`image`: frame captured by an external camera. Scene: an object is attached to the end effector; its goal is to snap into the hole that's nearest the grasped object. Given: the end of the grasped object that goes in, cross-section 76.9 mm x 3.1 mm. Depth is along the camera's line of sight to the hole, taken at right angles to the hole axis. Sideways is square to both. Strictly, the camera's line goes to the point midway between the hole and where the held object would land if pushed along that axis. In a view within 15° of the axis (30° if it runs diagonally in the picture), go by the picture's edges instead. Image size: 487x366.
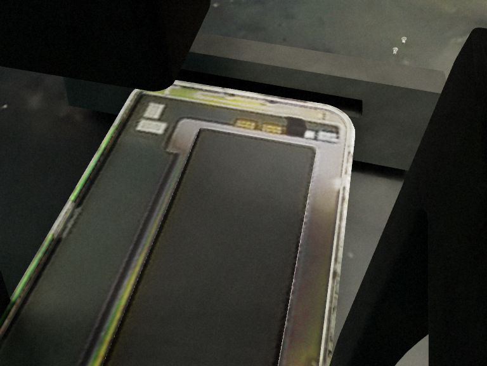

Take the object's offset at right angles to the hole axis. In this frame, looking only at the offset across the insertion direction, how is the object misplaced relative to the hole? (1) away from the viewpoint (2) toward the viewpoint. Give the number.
2

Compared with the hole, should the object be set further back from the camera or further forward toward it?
Further back

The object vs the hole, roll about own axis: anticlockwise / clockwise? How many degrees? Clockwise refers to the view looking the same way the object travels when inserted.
Anticlockwise, 1°

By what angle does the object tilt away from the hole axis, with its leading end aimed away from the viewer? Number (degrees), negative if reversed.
-12

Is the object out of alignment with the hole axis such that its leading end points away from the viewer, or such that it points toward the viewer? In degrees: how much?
Toward, 12°

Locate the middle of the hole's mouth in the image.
(251, 90)

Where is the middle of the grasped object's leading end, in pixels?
(247, 92)

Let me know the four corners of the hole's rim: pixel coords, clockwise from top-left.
(148, 63), (365, 100), (361, 118), (149, 80)

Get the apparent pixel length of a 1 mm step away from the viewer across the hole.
2.4

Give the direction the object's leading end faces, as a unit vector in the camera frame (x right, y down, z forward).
[0.24, -0.76, 0.60]

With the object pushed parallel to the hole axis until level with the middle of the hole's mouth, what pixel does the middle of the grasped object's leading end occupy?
(252, 82)

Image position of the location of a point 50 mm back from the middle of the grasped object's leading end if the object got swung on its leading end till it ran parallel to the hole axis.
(204, 179)

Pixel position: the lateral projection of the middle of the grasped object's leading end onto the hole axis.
(247, 100)
